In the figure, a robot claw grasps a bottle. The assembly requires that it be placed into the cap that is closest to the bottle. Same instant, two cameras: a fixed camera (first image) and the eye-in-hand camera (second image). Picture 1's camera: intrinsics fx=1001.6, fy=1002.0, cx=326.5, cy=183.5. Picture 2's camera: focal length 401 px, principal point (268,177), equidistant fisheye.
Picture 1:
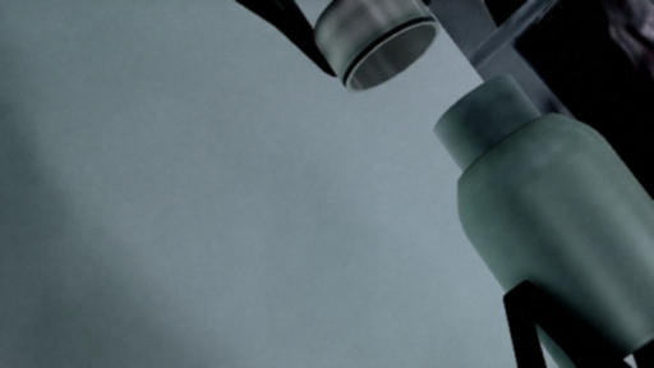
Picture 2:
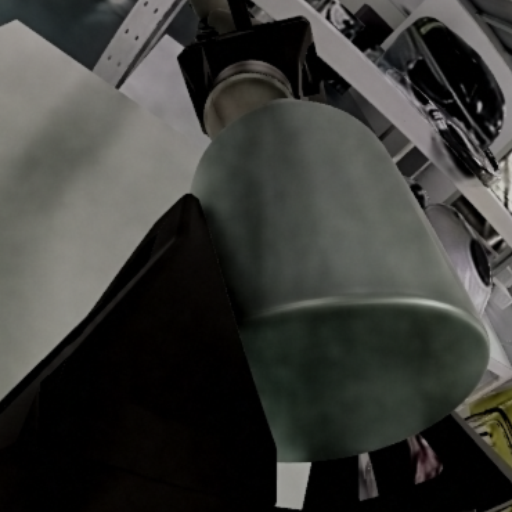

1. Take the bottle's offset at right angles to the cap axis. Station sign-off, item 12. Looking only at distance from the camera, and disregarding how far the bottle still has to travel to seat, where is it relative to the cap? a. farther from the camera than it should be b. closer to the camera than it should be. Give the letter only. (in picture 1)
b
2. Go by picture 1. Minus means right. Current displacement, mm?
-17.2 mm
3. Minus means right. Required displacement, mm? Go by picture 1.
17.2 mm
